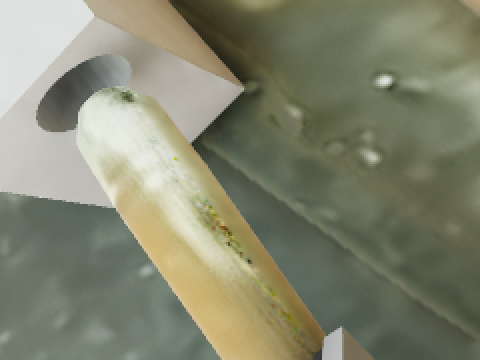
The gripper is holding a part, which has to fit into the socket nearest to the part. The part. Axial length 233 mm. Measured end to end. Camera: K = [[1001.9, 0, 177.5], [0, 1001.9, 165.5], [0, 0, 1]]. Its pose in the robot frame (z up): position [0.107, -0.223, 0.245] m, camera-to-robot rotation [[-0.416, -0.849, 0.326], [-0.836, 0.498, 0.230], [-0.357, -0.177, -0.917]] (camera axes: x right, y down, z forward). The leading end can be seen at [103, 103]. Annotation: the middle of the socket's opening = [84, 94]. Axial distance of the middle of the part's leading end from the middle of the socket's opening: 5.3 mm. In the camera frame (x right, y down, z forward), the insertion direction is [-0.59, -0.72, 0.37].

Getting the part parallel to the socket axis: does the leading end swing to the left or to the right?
left
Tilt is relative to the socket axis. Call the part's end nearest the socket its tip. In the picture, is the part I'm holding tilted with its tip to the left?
No
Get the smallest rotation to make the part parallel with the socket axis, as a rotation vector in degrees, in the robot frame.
[0, -1, 3]
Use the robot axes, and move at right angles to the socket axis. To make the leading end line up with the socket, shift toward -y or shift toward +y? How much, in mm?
2.2 mm +y
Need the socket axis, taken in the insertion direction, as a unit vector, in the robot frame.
[0.98, 0.22, 0.00]
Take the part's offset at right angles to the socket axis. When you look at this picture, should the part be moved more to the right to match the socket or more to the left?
left
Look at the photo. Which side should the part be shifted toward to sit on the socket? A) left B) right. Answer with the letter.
A
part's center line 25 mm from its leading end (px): [168, 196]
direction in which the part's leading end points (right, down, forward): [-0.54, -0.75, 0.38]
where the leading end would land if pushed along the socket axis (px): [89, 85]
